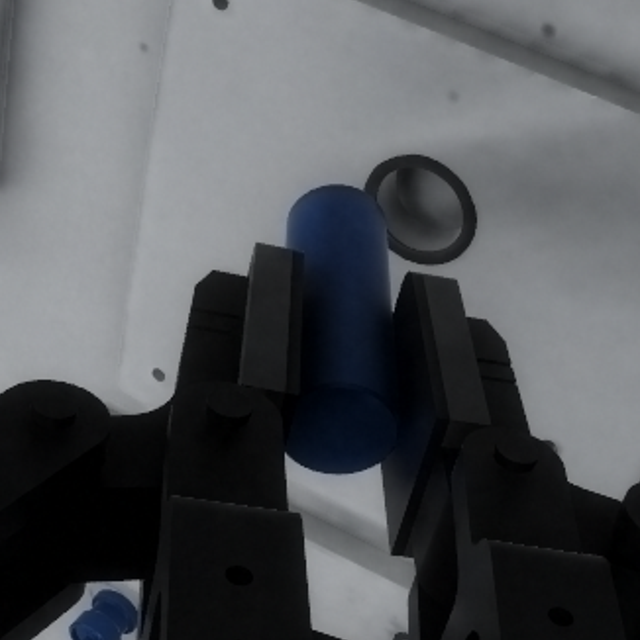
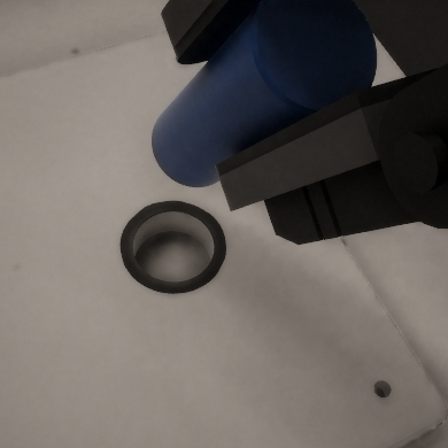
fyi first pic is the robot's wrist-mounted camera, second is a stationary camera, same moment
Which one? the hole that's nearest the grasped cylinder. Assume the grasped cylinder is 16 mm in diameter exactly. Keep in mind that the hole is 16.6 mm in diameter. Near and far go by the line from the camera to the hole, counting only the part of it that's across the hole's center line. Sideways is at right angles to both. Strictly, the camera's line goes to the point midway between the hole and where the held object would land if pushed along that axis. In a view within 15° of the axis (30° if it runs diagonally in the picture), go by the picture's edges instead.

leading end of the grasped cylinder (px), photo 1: (336, 225)
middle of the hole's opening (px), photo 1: (418, 210)
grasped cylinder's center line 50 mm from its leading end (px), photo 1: (337, 431)
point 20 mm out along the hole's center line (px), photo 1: (371, 262)
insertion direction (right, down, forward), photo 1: [0.41, -0.36, 0.84]
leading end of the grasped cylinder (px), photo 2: (194, 144)
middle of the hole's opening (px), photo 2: (173, 245)
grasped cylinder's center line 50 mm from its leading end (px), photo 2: (317, 46)
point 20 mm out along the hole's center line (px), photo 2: (176, 192)
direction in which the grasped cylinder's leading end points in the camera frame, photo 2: [-0.36, 0.08, 0.93]
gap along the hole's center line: 23 mm
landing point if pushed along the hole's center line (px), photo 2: (188, 210)
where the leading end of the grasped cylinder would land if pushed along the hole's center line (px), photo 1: (394, 167)
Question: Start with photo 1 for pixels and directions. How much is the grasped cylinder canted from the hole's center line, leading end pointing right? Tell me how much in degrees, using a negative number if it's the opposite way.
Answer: -22.7
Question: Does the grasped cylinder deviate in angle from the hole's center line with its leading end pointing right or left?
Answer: left
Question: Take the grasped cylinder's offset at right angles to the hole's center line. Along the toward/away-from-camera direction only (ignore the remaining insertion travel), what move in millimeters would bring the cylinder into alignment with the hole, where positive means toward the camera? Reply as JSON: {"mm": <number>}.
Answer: {"mm": -3}
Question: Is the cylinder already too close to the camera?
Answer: Yes
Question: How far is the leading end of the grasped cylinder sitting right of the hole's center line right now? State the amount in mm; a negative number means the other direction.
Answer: -8
